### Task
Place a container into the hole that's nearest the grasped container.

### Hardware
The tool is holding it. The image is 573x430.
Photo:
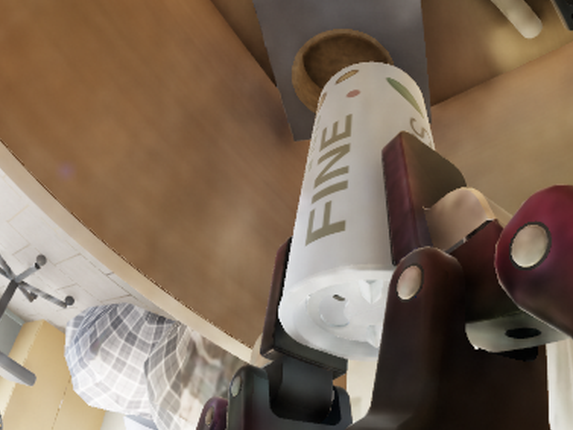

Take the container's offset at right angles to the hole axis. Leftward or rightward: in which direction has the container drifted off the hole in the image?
Rightward
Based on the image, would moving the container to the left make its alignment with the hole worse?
No
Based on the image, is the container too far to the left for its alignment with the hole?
No
